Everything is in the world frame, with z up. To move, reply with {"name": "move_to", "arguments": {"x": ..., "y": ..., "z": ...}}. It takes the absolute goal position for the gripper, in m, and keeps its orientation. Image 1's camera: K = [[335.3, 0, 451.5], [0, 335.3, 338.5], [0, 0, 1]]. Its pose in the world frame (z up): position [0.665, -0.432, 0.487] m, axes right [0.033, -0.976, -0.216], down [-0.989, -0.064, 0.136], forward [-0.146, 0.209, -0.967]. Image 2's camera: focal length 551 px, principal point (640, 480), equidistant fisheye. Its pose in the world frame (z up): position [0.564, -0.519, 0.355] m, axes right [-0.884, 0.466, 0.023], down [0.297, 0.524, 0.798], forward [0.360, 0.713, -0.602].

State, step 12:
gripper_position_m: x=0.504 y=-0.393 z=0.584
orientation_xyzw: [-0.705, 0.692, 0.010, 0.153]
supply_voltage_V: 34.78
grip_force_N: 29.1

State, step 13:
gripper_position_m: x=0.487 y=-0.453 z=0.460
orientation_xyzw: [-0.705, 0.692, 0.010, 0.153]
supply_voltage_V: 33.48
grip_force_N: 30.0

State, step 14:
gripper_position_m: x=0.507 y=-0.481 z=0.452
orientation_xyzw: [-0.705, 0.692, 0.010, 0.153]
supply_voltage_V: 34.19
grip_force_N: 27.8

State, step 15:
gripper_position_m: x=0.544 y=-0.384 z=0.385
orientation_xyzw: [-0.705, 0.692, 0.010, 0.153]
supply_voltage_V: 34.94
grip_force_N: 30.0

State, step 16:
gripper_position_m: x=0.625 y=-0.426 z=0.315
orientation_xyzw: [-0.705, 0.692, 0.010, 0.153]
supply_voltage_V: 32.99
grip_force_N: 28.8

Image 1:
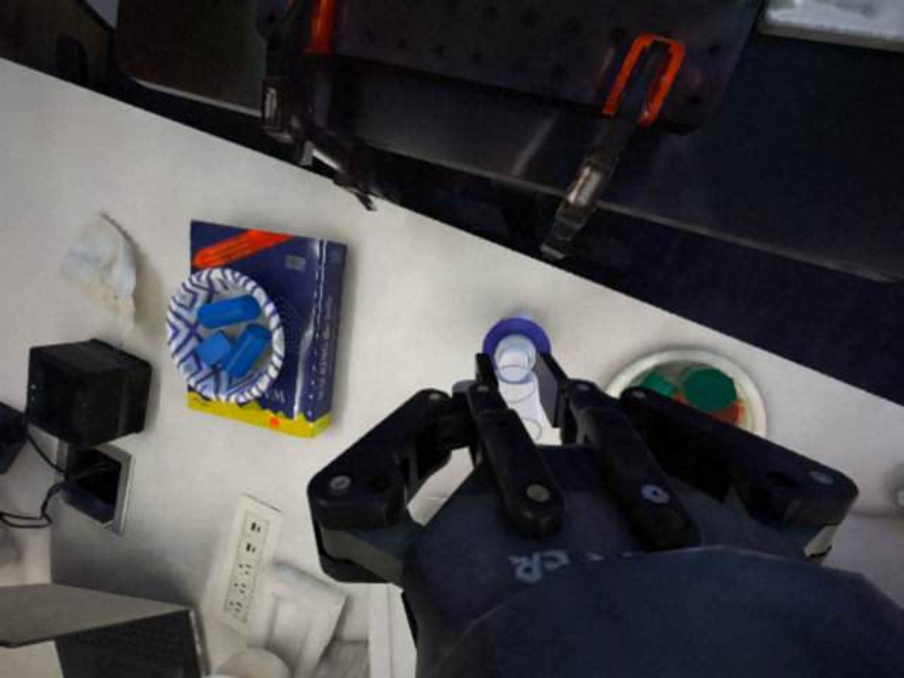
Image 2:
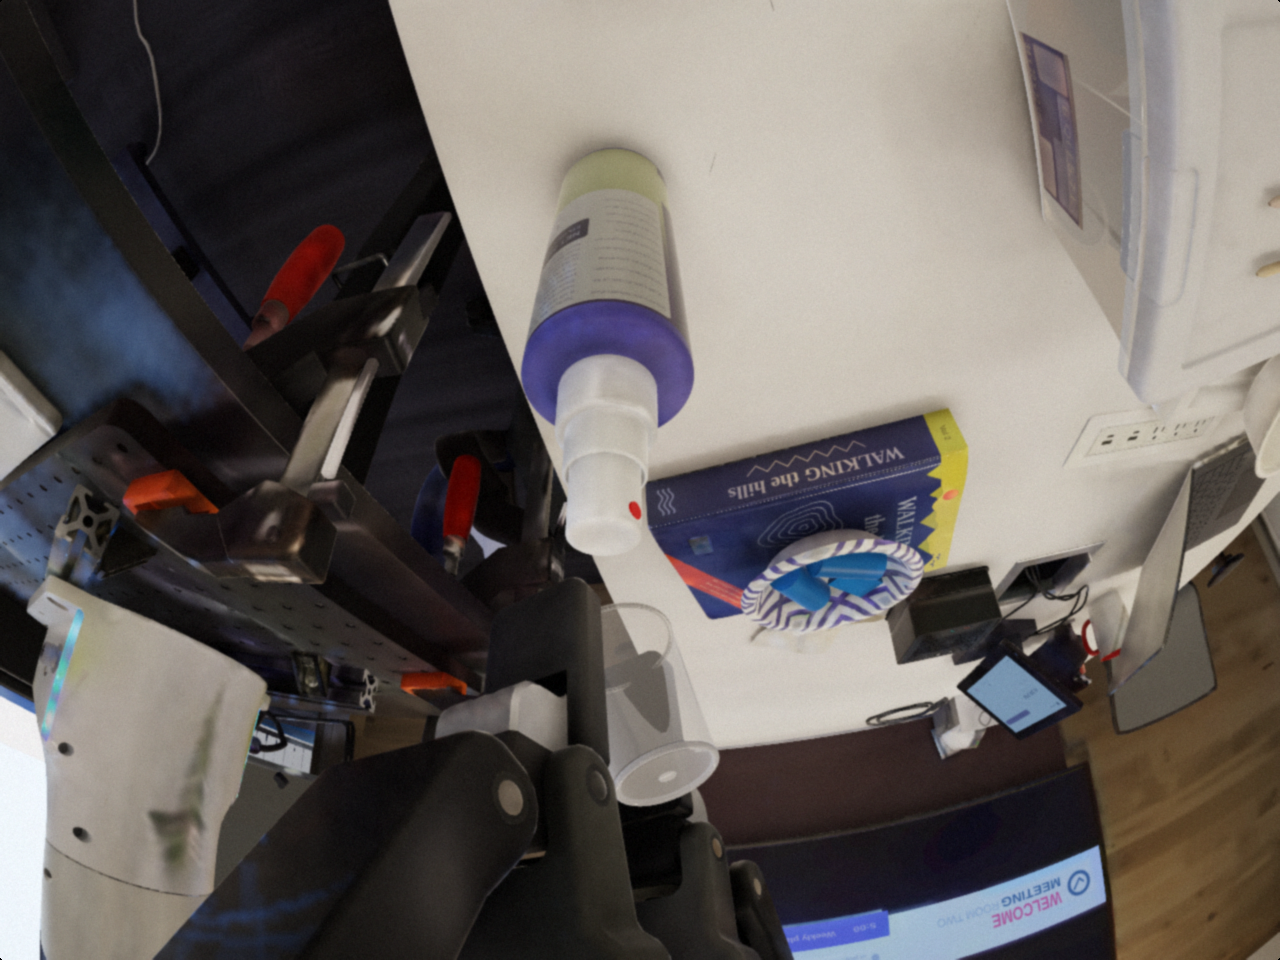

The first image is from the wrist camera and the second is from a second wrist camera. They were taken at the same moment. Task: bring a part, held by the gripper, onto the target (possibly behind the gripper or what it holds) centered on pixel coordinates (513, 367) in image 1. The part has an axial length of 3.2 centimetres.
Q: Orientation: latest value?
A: [-0.705, 0.692, 0.010, 0.153]
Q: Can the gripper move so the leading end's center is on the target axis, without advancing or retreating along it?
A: {"name": "move_to", "arguments": {"x": 0.628, "y": -0.425, "z": 0.315}}
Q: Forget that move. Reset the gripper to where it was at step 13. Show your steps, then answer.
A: Now at x=0.625 y=-0.426 z=0.315
Move by x=-0.138 y=-0.027 z=0.145
x: 0.625 - 0.138 = 0.487
y: -0.426 - 0.027 = -0.453
z: 0.315 + 0.145 = 0.460
=> {"name": "move_to", "arguments": {"x": 0.487, "y": -0.453, "z": 0.460}}
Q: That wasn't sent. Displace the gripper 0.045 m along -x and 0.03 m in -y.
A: {"name": "move_to", "arguments": {"x": 0.580, "y": -0.456, "z": 0.315}}
